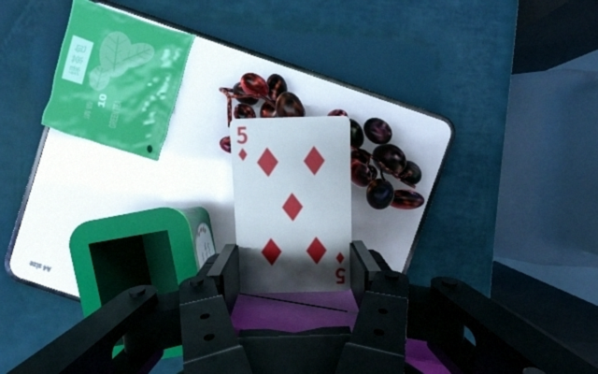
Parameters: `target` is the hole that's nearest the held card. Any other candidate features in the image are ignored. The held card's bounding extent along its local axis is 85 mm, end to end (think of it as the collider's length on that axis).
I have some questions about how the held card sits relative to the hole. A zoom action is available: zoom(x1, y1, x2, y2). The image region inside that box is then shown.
zoom(120, 4, 490, 374)
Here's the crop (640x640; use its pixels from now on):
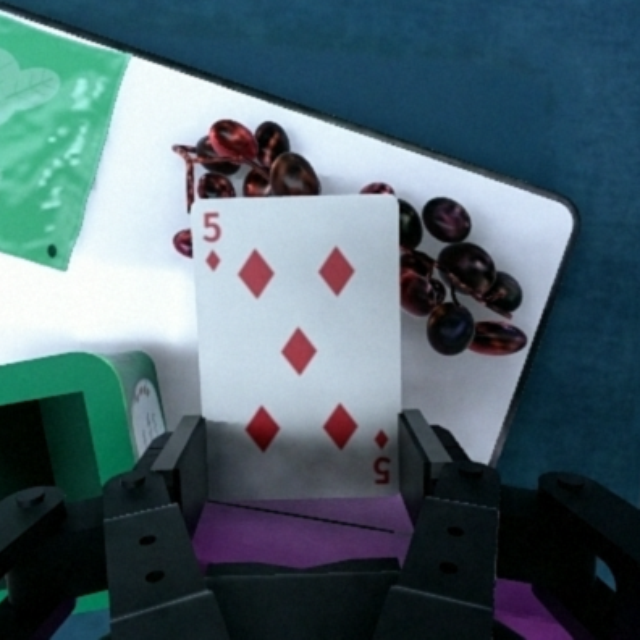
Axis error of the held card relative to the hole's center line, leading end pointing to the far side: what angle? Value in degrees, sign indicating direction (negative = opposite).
4
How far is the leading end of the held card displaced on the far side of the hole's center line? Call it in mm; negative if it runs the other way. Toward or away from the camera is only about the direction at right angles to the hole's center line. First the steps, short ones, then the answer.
Leading end at [304, 498], hole at [300, 516]
Gap along the axis ≈ 8.2 mm
Pushed straight in, it lands at [299, 526]
Its miss has a component of 10.1 px to the near side
Scale that way ≈ 1.5 px/mm
Offset = 10.1 / 1.5 = 6.7 mm
=> -6.7
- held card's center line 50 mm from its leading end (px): [298, 325]
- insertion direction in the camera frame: [-0.17, 0.98, 0.05]
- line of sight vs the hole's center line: 66°
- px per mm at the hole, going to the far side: 1.4
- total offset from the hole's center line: 6.8 mm
